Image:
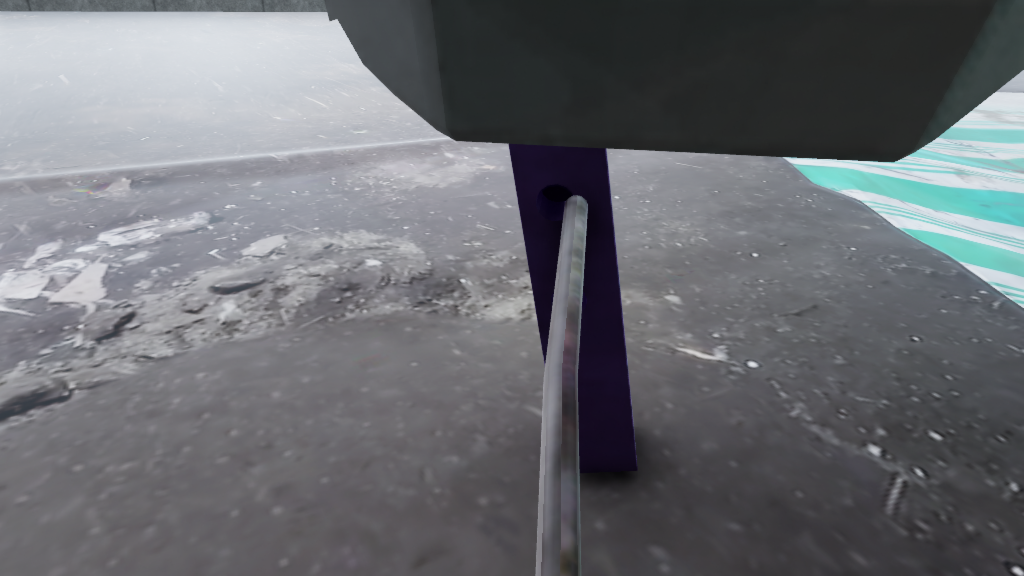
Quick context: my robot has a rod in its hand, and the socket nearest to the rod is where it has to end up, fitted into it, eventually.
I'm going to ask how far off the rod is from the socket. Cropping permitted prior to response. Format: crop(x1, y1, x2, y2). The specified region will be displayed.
crop(510, 150, 640, 280)
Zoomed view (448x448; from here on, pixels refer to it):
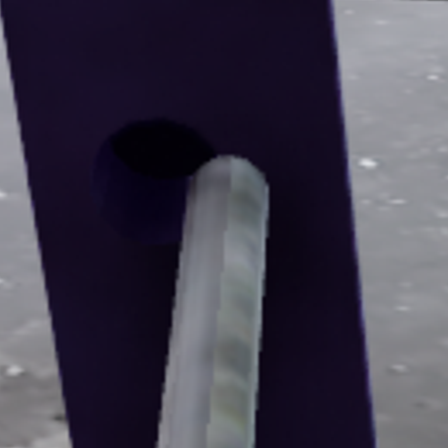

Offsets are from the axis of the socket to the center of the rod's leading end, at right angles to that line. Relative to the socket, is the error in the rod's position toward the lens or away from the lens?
Toward the lens

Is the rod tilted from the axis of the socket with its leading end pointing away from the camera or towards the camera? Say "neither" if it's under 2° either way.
towards
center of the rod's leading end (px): (228, 181)
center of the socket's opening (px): (155, 182)
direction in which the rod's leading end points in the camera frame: [0.11, -0.61, 0.79]
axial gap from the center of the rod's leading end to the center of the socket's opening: 0.4 mm
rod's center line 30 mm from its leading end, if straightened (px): (219, 298)
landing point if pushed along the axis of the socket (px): (228, 179)
